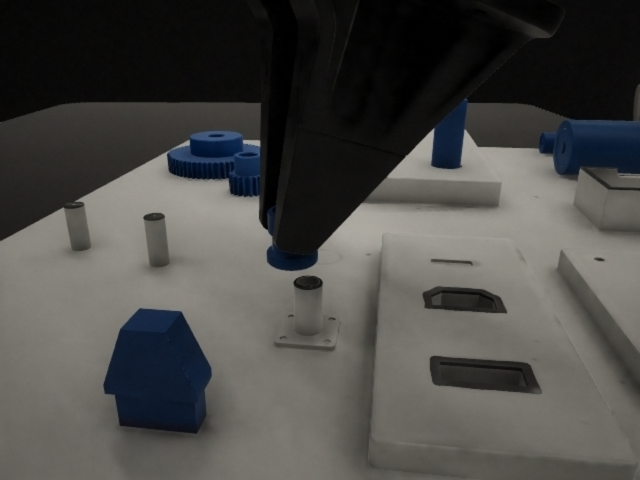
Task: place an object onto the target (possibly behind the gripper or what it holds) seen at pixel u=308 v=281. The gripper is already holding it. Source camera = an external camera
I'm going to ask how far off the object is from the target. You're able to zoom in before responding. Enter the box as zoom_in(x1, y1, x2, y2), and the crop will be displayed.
zoom_in(230, 230, 340, 340)
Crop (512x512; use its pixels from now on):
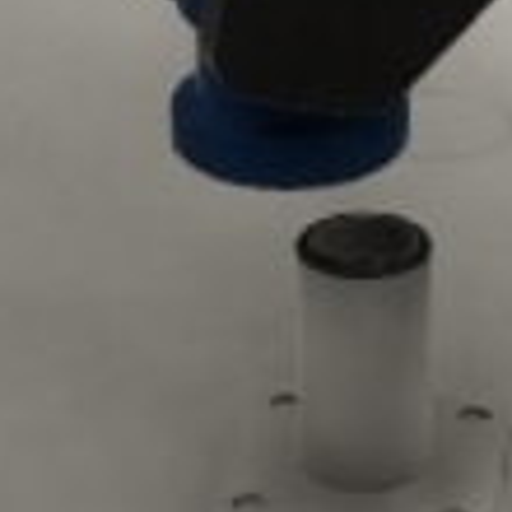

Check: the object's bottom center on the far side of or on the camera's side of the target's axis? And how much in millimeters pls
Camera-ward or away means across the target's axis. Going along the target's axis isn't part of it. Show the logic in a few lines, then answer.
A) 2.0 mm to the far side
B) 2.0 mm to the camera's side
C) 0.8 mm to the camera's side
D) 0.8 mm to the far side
Bottom at (290, 143), target at (363, 239)
Gap along the axis ≈ 5.6 mm
Pushed straight on, it lands at (292, 226)
Its miss has a component of 14.2 px away from the camera
Scale that way ≈ 7.18 px/mm
Offset = 14.2 / 7.18 = 2.0 mm
Answer: A

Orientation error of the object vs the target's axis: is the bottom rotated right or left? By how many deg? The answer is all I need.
0°

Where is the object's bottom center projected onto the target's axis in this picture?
(362, 155)
